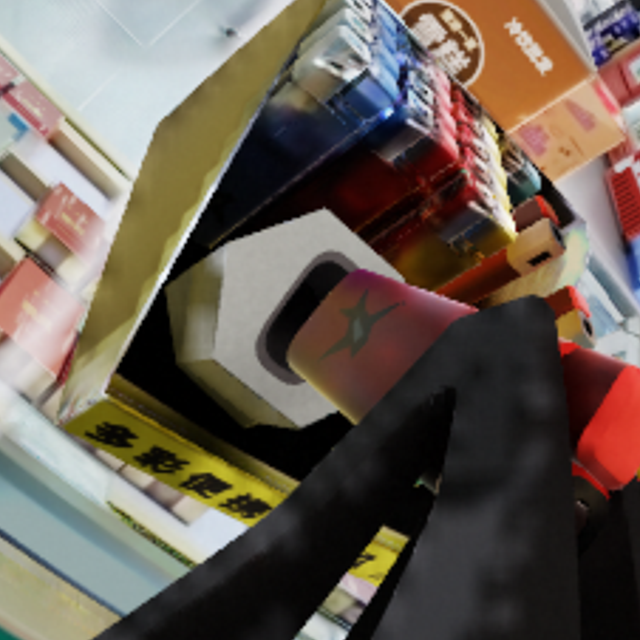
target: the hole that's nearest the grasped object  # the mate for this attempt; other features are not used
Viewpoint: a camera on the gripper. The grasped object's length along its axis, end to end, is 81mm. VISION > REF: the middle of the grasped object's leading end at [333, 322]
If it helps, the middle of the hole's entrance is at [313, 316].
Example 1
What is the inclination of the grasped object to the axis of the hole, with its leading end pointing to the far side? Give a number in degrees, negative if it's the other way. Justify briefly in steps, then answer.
Leading end at [333, 322]
50 mm back along its center line: [459, 396]
If it were straight, that would be at [478, 293]
The difference has a component of 32.2 px to the near side
At about 6.46 px/mm, that's 32.2 / 6.46 = 5.0 mm
Its back end leans asin(5.0 / 50) = 6° that way, so its leading end points to the far side
Answer: +6
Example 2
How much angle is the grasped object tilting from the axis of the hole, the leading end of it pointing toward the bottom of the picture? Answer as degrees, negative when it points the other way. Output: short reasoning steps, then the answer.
Leading end at [333, 322]
50 mm back along its center line: [459, 396]
If it were straight, that would be at [478, 293]
The difference has a component of 96.1 px toward the bottom of the picture
At about 7.6 px/mm, that's 96.1 / 7.6 = 12.6 mm
Its back end leans asin(12.6 / 50) = 15° that way, so its leading end points toward the top of the picture
Answer: -15
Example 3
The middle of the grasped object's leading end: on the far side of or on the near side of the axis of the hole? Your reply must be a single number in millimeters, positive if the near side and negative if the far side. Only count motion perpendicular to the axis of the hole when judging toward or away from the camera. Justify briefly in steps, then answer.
Leading end at [333, 322], hole at [313, 316]
Gap along the axis ≈ 21.8 mm
Pushed straight in, it lands at [295, 329]
Its miss has a component of 20.6 px to the near side
Scale that way ≈ 4.35 px/mm
Offset = 20.6 / 4.35 = 4.7 mm
Answer: +4.7
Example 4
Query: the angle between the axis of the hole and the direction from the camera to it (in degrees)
21
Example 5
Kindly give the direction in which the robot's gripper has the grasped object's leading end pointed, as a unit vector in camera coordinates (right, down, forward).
[-0.35, -0.14, 0.93]
